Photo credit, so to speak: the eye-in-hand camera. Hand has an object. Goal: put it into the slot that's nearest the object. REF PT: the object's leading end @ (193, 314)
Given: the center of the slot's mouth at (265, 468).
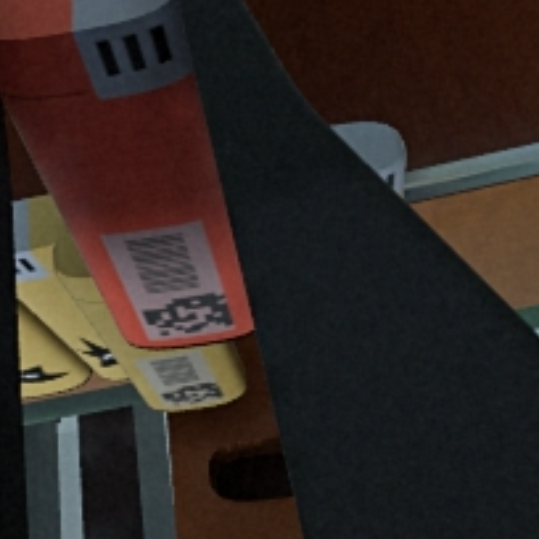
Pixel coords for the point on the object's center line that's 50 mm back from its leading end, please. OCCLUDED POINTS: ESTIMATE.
(130, 148)

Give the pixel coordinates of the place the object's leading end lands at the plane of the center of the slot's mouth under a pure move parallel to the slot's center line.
(243, 444)

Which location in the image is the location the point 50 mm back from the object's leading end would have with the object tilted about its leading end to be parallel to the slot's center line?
(140, 177)

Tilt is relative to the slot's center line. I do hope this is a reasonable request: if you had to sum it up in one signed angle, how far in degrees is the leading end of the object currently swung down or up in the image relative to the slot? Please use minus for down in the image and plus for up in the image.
-5°

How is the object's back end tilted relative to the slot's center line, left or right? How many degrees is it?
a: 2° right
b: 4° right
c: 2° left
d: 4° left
c

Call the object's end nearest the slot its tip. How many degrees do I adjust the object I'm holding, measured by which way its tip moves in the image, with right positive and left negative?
-2°

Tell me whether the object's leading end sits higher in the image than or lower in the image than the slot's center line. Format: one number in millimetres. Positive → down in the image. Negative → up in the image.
-5.2
